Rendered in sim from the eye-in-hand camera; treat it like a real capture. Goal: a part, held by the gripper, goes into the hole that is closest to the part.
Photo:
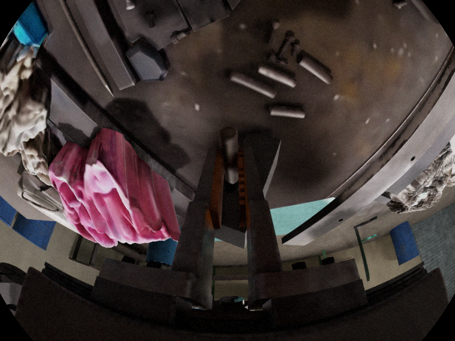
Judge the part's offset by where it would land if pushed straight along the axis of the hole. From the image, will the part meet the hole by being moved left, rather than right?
Yes
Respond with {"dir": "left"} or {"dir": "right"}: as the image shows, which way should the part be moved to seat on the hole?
{"dir": "left"}
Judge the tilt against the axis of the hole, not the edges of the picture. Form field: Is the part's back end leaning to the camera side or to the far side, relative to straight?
The back end leans 7° to the camera side.
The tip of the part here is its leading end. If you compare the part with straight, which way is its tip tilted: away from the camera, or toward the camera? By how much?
Away from the camera, 7 degrees
